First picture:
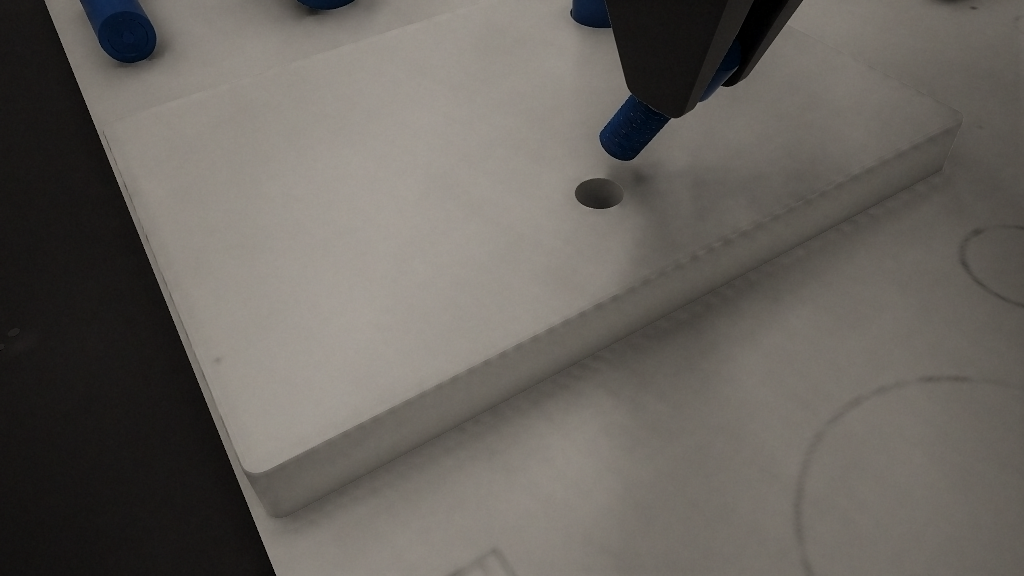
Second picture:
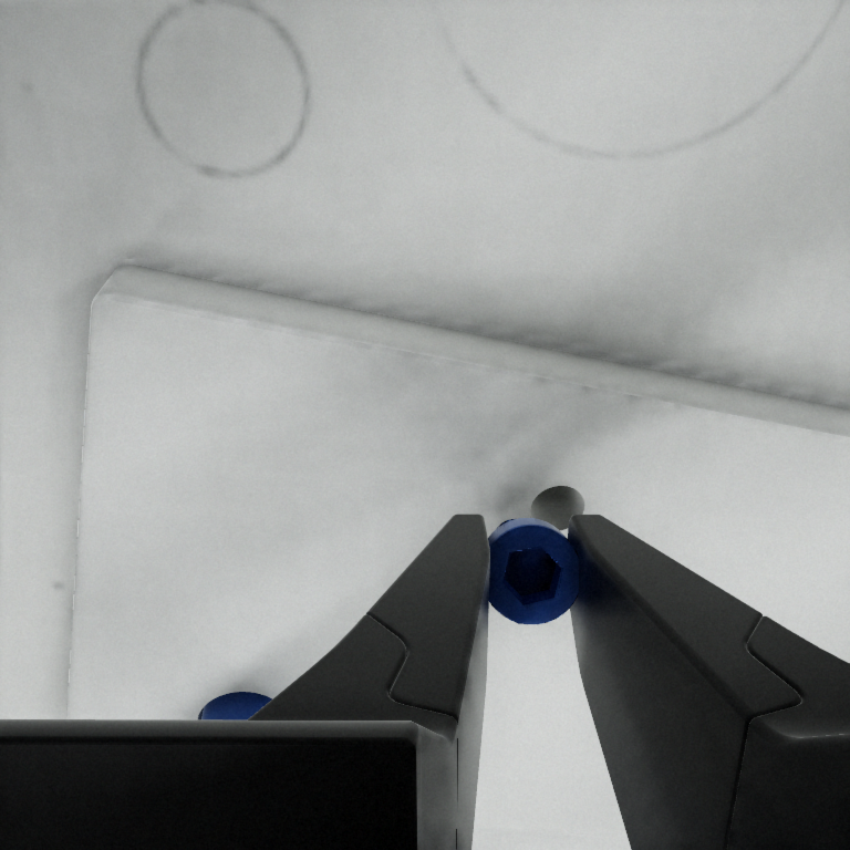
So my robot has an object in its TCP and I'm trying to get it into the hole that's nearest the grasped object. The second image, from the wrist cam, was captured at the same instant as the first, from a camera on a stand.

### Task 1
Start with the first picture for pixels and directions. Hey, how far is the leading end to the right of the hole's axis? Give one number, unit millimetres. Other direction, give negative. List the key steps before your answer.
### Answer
Leading end at (617, 144), hole at (599, 192)
Gap along the axis ≈ 5.5 mm
Pushed straight in, it lands at (616, 168)
Its miss has a component of 15.9 px to the right
Scale that way ≈ 5.3 px/mm
Offset = 15.9 / 5.3 = 3.0 mm
Answer: 3.0
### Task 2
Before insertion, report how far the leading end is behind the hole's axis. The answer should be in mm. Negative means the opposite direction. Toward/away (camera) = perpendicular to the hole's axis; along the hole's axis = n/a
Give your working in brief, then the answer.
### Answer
The first picture: leading end at (617, 144), hole at (599, 192)
The second picture: leading end at (516, 543), hole at (557, 509)
Let g be the gap along the axis, d the offset away from the first picture's camera, and s the offset to the right in the first picture
s ≈ 3.0 mm
In the first picture it looks 9.1 mm out along the axis: 0.78 g + 0.62 d - 0.01 s = 9.1
In the second picture it looks -8.2 mm across the axis (right is positive): -0.96 d - 0.27 s = -8.2
Solving: g = 5.6 mm, d = 7.7 mm
Answer: 7.7
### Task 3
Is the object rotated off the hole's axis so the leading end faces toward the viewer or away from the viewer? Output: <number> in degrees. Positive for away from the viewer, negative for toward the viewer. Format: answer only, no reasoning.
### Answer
13
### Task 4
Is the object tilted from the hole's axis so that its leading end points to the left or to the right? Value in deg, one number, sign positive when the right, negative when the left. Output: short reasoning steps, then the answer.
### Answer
Leading end at (617, 144)
10 mm back along its center line: (646, 111)
If it were straight, that would be at (620, 98)
The difference has a component of 26.4 px to the right
At about 5.67 px/mm, that's 26.4 / 5.67 = 4.7 mm
Its tail end leans asin(4.7 / 10) = 28° that way, so its leading end points to the left
Answer: -28
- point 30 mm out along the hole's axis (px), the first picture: (605, 44)
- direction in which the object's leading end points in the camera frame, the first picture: [-0.39, 0.43, 0.81]
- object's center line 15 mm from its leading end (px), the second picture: (523, 557)
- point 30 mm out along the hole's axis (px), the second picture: (609, 638)
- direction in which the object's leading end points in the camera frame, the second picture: [0.04, 0.01, 1.00]
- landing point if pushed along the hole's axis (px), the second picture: (509, 523)
